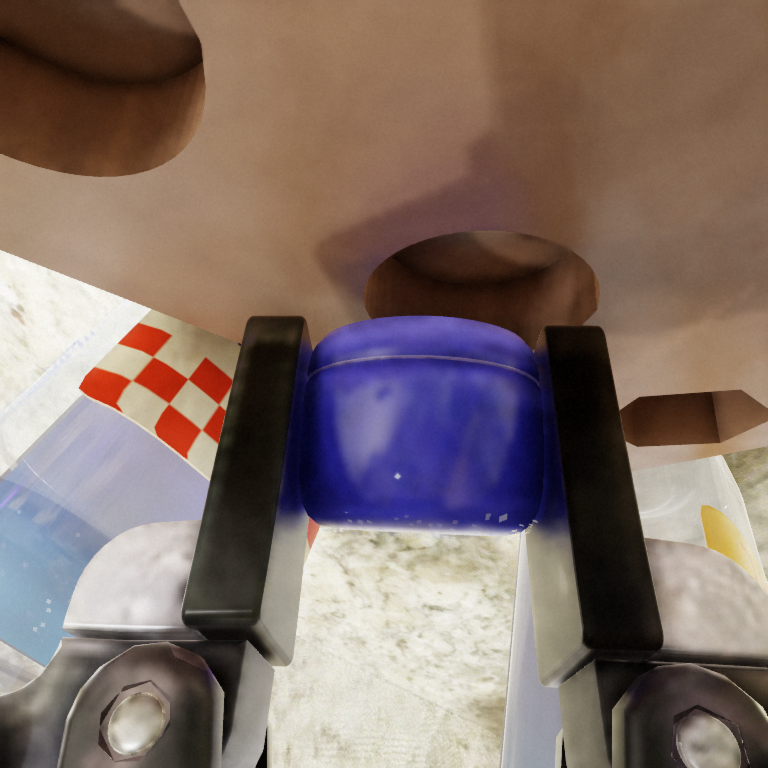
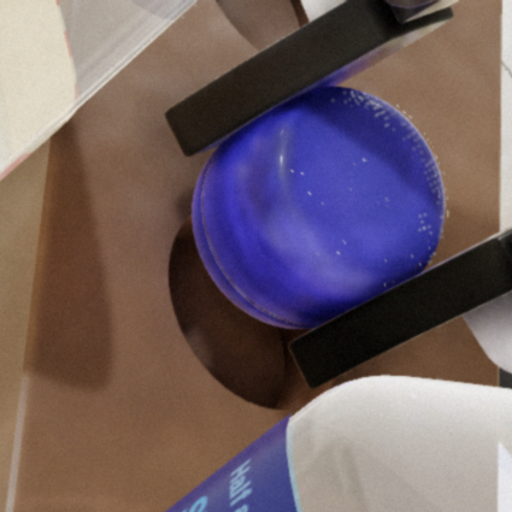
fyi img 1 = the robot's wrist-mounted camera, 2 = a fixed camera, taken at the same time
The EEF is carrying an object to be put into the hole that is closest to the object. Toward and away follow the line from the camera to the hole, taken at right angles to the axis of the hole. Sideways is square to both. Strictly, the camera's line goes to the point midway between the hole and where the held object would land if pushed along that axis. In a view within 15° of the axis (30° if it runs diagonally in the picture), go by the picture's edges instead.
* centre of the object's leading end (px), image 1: (422, 351)
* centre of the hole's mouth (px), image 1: (478, 305)
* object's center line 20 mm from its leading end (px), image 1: (418, 505)
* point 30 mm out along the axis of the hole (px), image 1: (478, 520)
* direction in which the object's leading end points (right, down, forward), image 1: [0.04, -0.97, 0.25]
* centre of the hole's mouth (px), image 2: (259, 304)
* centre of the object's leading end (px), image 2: (277, 233)
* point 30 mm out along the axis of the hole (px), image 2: (397, 225)
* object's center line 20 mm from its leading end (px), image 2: (353, 188)
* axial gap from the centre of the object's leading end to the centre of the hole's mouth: 8 mm
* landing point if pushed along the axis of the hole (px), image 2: (240, 255)
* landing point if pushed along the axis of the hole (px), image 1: (425, 297)
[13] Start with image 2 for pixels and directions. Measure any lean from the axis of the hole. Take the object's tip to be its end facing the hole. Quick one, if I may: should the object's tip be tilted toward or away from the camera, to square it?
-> Toward
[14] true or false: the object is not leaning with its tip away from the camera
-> false
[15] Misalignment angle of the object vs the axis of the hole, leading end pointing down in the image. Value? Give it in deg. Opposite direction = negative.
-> -1
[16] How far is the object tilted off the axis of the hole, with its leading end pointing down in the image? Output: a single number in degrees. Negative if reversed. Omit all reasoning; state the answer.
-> -1
